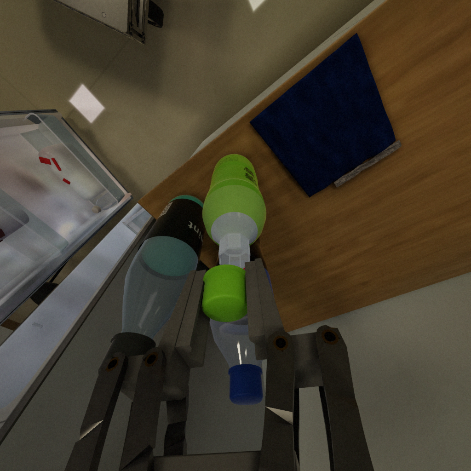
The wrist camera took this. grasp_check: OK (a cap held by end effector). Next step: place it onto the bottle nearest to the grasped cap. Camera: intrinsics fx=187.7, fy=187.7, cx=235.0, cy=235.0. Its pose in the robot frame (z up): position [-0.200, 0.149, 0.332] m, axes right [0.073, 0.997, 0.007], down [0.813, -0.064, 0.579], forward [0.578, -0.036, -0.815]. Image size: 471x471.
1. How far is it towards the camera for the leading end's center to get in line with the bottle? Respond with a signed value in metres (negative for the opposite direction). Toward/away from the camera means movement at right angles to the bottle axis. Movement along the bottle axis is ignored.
0.0003

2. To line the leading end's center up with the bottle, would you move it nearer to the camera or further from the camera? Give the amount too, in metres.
Nearer, 0.0003 m

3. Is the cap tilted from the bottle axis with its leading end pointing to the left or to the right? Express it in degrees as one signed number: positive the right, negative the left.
-1

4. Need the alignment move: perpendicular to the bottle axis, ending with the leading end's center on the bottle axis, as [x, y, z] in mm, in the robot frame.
[0.2, 5.7, 0.0]

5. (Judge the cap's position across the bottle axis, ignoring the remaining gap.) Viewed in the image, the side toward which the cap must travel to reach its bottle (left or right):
Right

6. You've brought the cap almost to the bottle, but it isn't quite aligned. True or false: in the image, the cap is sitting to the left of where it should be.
True

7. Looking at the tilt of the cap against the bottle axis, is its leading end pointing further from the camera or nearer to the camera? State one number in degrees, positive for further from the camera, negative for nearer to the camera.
-2

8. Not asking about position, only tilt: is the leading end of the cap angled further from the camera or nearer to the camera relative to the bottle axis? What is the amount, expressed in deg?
Nearer, 2°

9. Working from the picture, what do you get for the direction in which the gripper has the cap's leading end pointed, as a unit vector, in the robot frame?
[-0.03, -0.01, -1.00]

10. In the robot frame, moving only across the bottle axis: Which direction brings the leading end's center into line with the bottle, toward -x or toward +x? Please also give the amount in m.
+x, 0.0002 m

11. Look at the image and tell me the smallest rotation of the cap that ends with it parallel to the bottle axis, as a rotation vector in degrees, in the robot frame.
[1, -2, 0]

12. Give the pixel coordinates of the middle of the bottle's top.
(234, 259)

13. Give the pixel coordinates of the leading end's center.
(226, 280)

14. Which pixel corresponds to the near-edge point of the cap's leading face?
(226, 264)

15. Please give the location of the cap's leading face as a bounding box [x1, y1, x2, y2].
[203, 264, 249, 294]

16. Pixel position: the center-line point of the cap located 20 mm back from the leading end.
(226, 306)

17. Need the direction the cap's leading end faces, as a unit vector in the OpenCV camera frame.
[-0.02, -0.60, 0.80]

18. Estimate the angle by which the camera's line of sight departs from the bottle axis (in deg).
43°

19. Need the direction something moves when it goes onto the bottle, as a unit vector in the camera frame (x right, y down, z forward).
[-0.01, -0.58, 0.82]

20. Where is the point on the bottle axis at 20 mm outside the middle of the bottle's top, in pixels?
(234, 278)

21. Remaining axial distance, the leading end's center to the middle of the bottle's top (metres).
0.0220 m

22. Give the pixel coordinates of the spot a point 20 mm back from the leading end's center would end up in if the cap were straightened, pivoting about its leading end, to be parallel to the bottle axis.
(225, 305)

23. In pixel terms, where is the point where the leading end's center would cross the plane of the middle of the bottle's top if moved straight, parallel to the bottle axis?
(227, 259)
